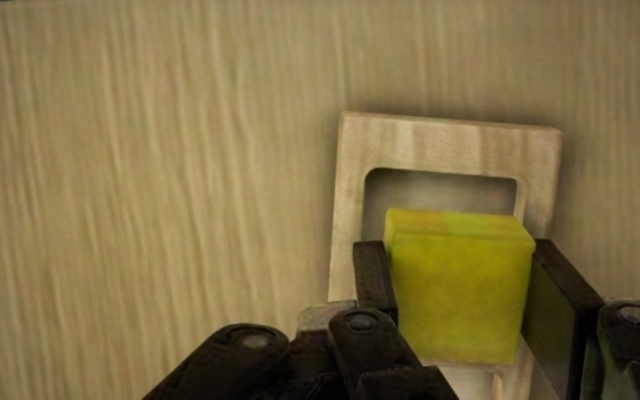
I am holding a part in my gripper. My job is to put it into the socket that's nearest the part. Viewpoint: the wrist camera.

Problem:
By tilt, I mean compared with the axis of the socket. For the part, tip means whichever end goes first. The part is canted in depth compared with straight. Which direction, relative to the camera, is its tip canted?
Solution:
Toward the camera
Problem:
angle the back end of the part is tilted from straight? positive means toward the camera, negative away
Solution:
-9°
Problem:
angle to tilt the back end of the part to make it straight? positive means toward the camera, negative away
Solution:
+9°
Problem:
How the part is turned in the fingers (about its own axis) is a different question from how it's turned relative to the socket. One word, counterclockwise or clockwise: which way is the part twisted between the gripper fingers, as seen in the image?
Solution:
clockwise
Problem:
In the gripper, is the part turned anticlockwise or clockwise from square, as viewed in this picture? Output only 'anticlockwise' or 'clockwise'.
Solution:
clockwise
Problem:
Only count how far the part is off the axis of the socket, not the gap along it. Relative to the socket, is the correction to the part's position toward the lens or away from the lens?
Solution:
Toward the lens
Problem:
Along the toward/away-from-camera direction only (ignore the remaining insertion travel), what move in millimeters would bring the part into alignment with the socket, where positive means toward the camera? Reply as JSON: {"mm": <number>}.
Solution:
{"mm": 4.0}
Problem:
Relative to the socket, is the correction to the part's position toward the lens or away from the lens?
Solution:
Toward the lens
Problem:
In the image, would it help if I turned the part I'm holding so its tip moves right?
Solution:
Yes
